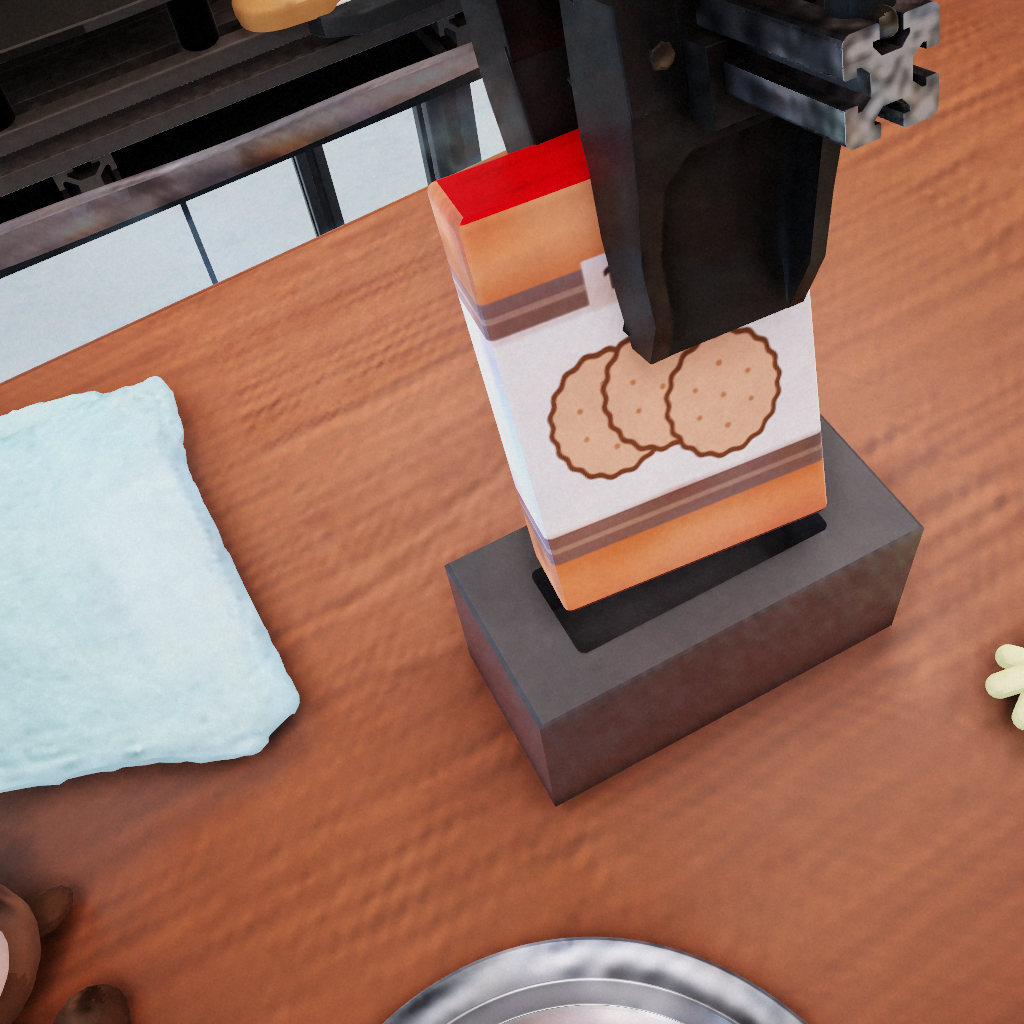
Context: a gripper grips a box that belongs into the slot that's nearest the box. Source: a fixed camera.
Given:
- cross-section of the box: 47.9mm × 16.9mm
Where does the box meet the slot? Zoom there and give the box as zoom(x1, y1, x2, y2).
zoom(410, 360, 900, 850)
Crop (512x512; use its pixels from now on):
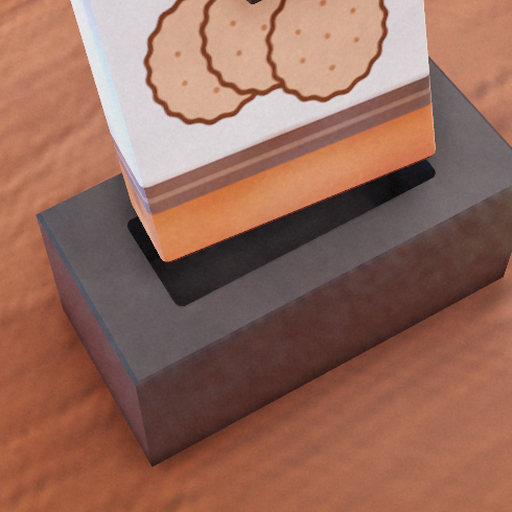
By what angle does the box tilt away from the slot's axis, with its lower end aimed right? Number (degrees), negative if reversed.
9
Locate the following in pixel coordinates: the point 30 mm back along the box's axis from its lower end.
[253, 35]
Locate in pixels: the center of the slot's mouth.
[281, 198]
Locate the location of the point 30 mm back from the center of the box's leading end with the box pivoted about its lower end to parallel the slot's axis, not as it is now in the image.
[284, 68]
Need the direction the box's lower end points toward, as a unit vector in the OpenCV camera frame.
[0.23, 0.74, 0.63]
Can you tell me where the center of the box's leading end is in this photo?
[281, 182]
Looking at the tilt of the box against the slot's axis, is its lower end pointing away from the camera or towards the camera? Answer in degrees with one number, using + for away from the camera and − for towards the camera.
-14
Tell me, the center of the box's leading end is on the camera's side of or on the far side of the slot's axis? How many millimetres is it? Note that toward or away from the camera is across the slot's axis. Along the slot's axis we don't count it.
far side, 0.5 mm
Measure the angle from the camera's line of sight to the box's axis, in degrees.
48°
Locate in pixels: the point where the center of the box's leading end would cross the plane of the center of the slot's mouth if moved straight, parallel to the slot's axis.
[281, 196]
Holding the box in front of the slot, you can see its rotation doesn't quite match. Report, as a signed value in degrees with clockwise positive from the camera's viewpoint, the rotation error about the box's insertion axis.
+7 degrees
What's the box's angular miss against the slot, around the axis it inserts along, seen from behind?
7 degrees clockwise
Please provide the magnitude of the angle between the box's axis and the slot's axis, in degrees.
17°
